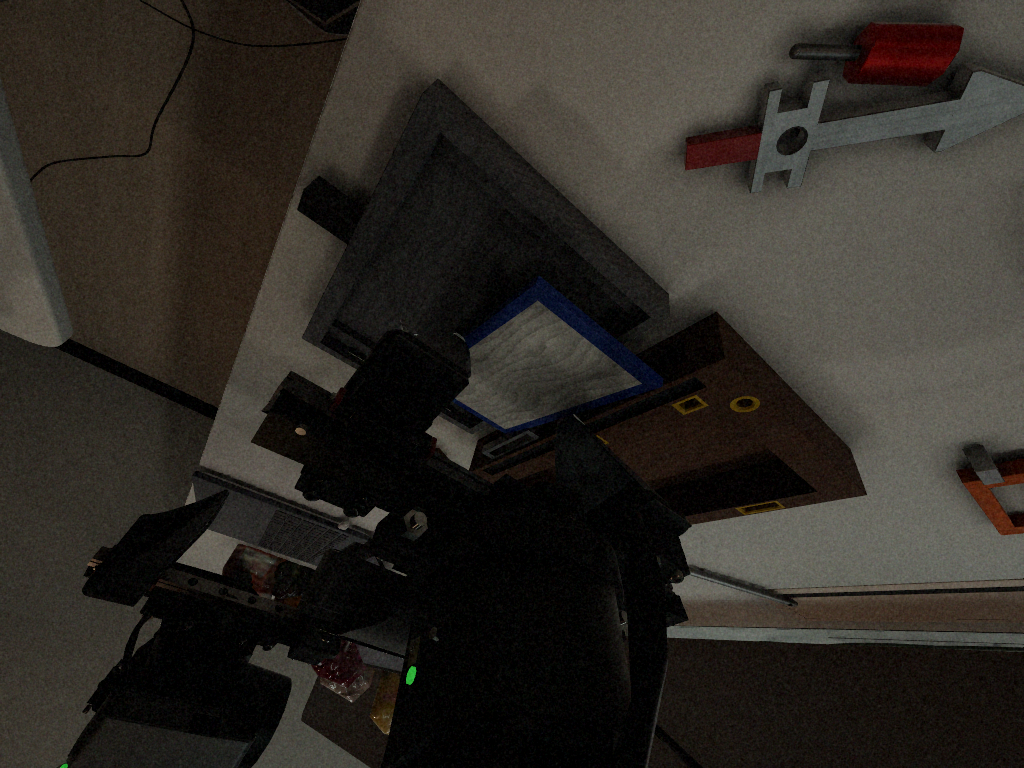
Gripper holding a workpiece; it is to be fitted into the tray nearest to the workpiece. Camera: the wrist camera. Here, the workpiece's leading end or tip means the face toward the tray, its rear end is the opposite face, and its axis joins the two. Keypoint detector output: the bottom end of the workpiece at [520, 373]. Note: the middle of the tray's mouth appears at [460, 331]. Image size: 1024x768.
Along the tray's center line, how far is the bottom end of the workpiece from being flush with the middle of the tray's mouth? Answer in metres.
0.010 m

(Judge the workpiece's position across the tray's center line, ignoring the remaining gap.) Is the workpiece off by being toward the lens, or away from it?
Away from the lens, 5 mm.

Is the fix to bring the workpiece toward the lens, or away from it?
Toward the lens, 5 mm.

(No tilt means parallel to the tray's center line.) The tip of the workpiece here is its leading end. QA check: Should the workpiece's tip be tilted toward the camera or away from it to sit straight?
The tip should be tilted 8° away from the camera.

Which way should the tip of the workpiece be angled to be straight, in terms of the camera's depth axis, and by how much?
Away from the camera, 8°

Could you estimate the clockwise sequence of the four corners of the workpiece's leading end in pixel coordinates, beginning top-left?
[415, 371], [539, 274], [664, 378], [509, 428]

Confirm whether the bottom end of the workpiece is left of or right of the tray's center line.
right

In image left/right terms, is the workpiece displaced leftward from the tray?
No

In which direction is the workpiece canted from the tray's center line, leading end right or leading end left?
right

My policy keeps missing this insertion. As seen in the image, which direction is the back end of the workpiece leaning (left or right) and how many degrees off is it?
Left, 4 degrees

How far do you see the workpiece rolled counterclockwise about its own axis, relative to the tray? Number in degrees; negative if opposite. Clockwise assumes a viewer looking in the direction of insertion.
-1

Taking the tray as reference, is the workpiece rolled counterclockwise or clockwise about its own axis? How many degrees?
clockwise, 1 deg

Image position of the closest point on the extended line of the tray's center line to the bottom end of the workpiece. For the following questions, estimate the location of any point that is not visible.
[454, 346]

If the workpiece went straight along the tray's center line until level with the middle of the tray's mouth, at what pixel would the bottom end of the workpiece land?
[523, 359]

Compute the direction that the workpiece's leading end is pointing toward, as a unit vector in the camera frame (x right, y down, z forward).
[0.30, -0.81, 0.50]

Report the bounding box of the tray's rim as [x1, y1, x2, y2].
[319, 130, 652, 429]

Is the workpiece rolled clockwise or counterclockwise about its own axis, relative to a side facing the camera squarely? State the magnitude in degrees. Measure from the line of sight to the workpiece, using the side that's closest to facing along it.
clockwise, 27 deg

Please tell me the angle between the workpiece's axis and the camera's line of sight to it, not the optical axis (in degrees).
58 deg

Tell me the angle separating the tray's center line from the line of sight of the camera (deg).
47 deg
